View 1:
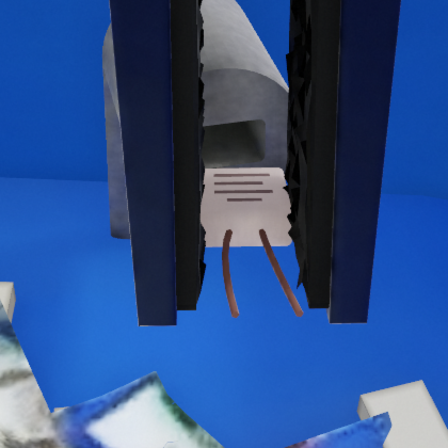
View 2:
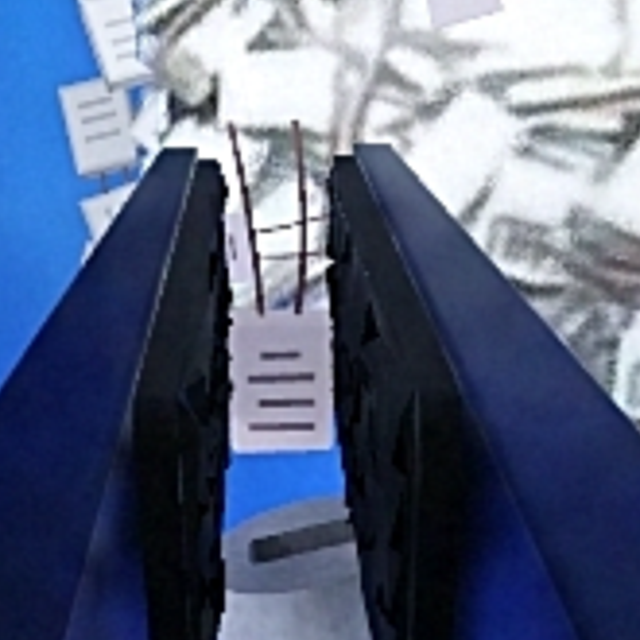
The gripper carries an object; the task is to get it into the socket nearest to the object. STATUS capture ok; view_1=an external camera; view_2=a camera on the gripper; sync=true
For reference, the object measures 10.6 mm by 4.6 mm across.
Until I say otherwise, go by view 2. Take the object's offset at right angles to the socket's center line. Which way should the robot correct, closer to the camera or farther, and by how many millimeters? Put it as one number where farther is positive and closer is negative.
+1.7 mm
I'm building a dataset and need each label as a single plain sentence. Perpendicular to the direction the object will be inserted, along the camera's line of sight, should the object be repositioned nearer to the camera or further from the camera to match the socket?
It should be repositioned further from the camera.
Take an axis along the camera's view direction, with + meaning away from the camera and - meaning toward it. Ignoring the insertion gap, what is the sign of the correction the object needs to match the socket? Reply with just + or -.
+
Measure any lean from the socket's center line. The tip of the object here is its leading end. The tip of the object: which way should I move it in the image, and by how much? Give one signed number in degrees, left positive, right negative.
-11°
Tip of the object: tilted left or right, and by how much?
Left by 11°
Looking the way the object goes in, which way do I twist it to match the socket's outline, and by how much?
Counterclockwise, 2°
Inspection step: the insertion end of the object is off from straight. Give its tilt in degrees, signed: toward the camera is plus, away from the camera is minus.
-14°
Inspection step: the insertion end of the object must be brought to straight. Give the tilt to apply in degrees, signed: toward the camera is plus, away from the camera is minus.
14°
